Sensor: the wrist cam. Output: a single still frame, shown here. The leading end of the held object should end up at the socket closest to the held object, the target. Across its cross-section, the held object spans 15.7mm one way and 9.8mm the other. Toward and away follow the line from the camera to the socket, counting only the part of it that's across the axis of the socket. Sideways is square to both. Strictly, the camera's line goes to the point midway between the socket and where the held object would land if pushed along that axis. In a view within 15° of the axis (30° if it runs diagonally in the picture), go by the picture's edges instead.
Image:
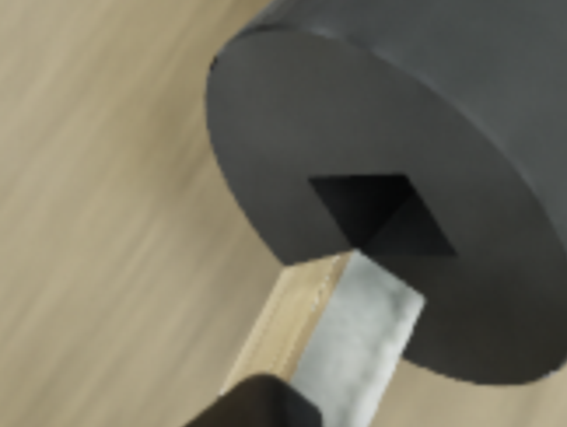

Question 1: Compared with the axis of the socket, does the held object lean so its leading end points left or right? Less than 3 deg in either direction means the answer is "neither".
Left
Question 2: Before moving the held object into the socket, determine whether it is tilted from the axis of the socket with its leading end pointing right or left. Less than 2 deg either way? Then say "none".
Left
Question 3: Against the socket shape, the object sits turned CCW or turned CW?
CCW
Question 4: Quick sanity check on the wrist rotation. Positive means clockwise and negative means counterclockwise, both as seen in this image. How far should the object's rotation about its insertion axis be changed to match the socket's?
12°
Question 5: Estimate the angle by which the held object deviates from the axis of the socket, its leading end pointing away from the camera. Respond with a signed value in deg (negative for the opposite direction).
-6
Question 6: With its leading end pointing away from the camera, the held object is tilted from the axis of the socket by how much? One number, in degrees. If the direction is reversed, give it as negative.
-6
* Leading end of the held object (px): [354, 280]
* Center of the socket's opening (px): [380, 216]
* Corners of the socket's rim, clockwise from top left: [305, 177], [407, 173], [459, 257], [355, 255]
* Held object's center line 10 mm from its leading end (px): [315, 360]
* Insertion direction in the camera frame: [0.58, -0.56, 0.59]
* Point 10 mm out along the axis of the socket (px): [327, 275]
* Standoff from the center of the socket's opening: 8.3 mm
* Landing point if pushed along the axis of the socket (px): [397, 230]
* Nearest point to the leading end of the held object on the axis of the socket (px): [336, 264]
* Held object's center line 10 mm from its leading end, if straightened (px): [298, 343]
